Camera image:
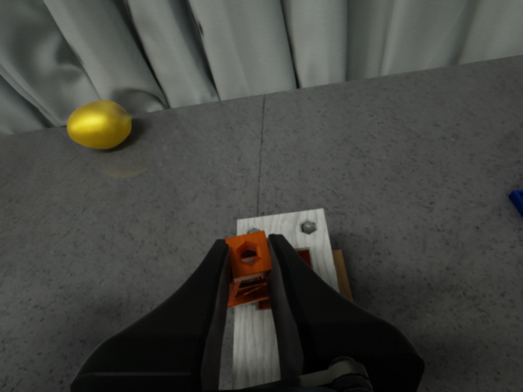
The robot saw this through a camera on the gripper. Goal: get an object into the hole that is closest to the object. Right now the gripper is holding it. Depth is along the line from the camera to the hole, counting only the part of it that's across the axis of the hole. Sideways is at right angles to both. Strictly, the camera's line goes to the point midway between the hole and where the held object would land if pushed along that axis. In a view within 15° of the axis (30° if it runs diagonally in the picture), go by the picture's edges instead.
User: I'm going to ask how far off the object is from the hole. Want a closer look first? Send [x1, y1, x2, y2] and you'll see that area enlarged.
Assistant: [130, 160, 350, 380]
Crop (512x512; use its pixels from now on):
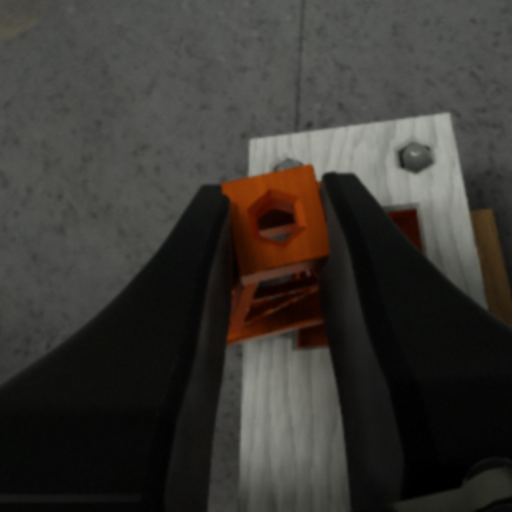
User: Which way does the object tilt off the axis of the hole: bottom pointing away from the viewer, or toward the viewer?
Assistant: Away
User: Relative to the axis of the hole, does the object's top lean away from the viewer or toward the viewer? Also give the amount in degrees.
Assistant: Toward, 15.5°
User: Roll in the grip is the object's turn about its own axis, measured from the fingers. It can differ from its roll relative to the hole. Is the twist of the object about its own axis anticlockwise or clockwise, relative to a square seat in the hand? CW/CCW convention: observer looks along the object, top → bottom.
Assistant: Anticlockwise
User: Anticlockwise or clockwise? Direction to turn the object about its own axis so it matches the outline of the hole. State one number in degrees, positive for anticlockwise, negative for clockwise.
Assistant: -11.1
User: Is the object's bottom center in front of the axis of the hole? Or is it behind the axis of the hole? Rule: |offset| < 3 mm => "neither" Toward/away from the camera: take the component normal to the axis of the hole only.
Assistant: Behind
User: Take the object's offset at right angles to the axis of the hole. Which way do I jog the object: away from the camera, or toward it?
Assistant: toward
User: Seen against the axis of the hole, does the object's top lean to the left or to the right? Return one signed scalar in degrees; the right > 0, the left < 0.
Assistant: 8.2
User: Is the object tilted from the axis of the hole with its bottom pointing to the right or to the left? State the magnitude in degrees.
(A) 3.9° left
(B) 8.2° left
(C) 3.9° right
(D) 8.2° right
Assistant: B
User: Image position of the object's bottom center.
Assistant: [275, 264]
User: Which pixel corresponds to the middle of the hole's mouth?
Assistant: [358, 273]
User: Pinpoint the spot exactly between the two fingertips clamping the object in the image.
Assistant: [278, 212]
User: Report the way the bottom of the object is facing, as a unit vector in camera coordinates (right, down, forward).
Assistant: [-0.05, 0.45, 0.89]
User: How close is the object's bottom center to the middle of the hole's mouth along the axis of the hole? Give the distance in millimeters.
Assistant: 8.4 mm
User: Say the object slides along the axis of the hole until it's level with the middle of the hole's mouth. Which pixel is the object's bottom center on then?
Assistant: [283, 277]
